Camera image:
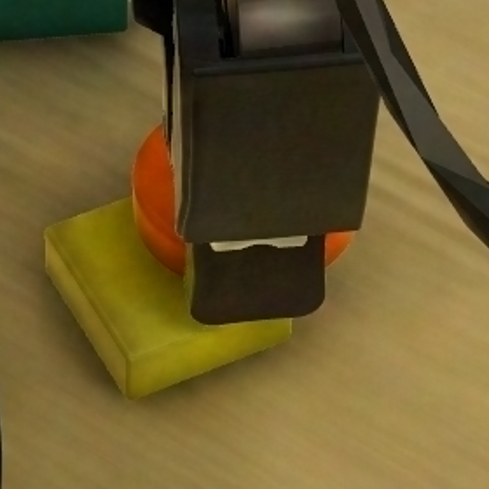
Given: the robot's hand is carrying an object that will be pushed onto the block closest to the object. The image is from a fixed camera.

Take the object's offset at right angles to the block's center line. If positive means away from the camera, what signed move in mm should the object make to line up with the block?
-9.5 mm

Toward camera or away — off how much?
9.5 mm away from the camera.

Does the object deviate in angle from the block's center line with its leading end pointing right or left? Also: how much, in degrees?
3° right

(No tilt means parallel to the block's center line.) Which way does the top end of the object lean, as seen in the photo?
Left

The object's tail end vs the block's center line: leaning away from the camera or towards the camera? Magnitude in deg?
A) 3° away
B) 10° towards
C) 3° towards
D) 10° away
A

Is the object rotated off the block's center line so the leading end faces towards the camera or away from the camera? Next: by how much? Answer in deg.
3° towards
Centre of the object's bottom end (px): (246, 214)
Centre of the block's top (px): (168, 260)
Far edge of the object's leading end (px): (249, 135)
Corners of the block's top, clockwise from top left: (41, 225), (206, 164), (297, 296), (128, 361)
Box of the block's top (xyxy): [41, 164, 297, 361]
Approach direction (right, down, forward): [-0.03, 0.64, 0.77]
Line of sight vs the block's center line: 41°
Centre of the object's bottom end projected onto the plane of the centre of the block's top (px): (246, 219)
